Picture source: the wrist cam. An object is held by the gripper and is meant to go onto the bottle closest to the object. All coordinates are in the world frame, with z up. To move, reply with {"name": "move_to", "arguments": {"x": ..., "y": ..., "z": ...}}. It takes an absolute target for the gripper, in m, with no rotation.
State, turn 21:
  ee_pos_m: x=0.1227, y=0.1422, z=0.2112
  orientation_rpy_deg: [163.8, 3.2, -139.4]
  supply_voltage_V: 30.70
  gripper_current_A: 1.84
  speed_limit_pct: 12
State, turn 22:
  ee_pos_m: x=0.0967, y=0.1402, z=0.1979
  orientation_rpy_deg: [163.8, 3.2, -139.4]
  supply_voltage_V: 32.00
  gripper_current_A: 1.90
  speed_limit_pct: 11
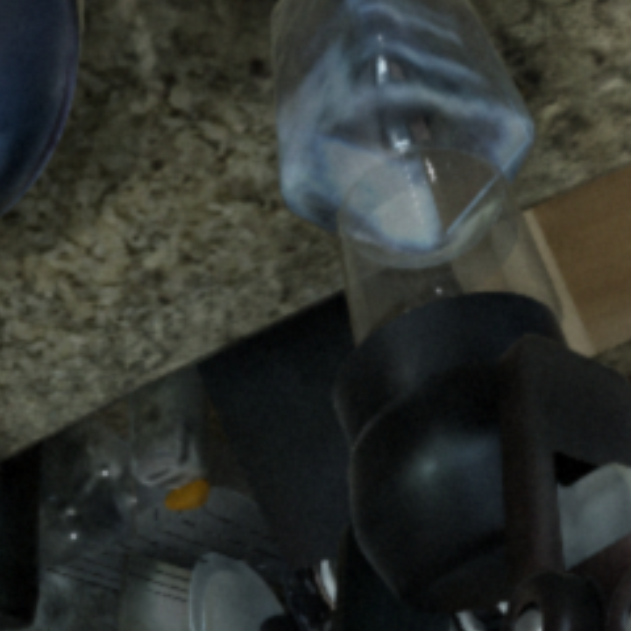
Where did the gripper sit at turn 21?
x=0.1227, y=0.1422, z=0.2112
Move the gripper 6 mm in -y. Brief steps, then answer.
Now at x=0.0967, y=0.1402, z=0.1979
Move by x=0.0000, y=-0.0060, z=0.0000
x: 0.0967 + 0.0000 = 0.0967
y: 0.1402 - 0.0060 = 0.1342
z: 0.1979 + 0.0000 = 0.1979
So: {"name": "move_to", "arguments": {"x": 0.0967, "y": 0.1342, "z": 0.1979}}
